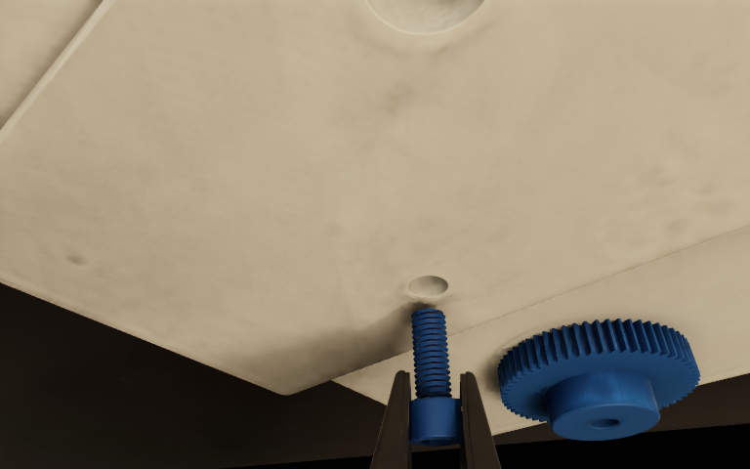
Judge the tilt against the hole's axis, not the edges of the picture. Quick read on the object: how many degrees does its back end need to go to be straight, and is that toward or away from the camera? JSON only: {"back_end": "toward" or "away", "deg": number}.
{"back_end": "toward", "deg": 9}
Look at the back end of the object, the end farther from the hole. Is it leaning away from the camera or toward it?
Away
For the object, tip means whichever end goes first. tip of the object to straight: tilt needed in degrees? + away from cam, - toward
+9°
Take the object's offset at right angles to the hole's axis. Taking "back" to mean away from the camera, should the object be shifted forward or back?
forward
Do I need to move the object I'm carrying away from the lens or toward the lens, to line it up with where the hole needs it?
I need to move it toward the lens.
